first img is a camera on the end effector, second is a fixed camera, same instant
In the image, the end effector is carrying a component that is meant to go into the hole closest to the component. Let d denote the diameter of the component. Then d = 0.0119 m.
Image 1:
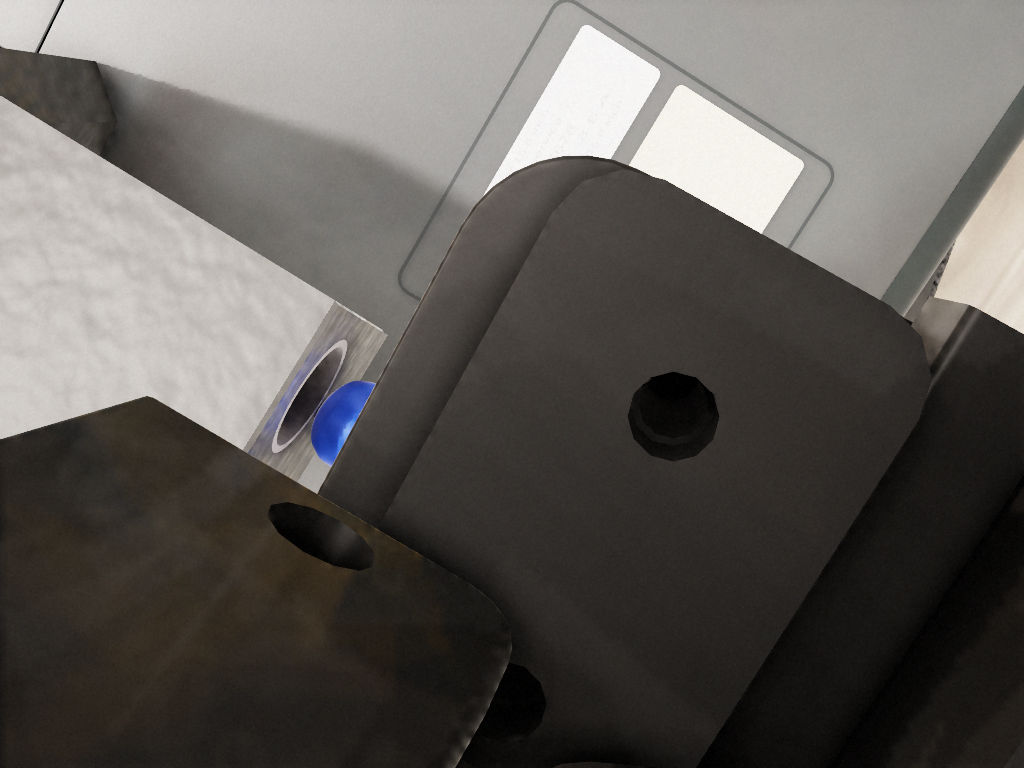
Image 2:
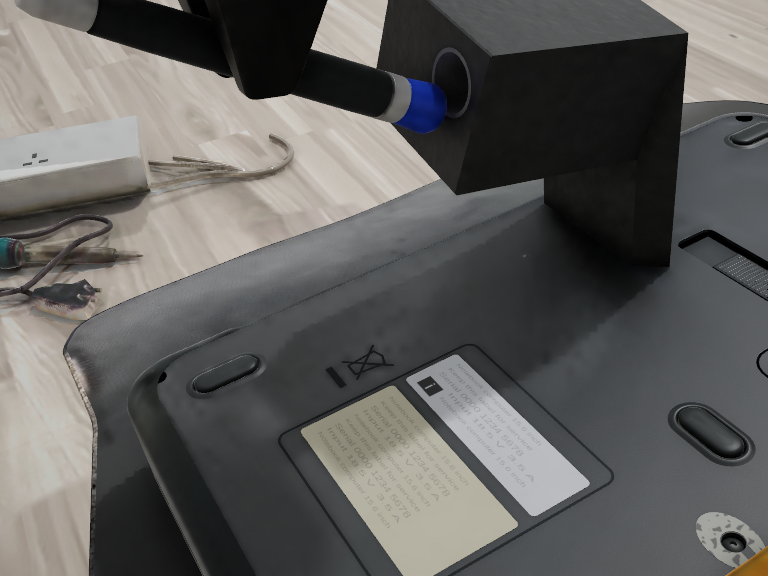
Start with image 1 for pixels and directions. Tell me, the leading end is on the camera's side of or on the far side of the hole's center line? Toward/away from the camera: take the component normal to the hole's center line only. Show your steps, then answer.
Image 1: leading end at [338, 413], hole at [310, 396]
Image 2: leading end at [433, 110], hole at [450, 83]
Let g be the gap along the axis, d the offset away from image 1's camera, and s the offset downward in image 1
s ≈ 0.0 mm
In image 1 it looks 4.1 mm out along the axis: 0.98 g + 0.2 d = 4.1
In image 2 it looks 5.8 mm across the axis (down is positive): 0.79 d - 0.62 s = 5.8
Solving: g = 2.7 mm, d = 7.3 mm
Answer: far side
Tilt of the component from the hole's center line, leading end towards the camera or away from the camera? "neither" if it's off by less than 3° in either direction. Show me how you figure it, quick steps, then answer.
If it were straight, the component would be seen about 80° from end-on
It's seen about 60° from end-on
Its rear end leans 80 - 60 = 20° towards the camera, so its leading end points away from the camera
Answer: away
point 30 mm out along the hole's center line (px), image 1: [521, 526]
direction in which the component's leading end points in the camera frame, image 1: [-0.76, -0.51, 0.41]
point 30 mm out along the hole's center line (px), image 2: [335, 98]
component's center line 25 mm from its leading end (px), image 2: [348, 85]
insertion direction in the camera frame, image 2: [0.86, -0.21, 0.46]
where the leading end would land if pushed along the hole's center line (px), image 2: [443, 109]
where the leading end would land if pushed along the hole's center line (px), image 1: [320, 402]
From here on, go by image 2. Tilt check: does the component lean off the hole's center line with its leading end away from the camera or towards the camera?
away
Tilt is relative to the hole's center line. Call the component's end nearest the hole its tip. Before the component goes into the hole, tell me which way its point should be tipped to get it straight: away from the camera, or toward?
Toward
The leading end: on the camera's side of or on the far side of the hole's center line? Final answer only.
far side
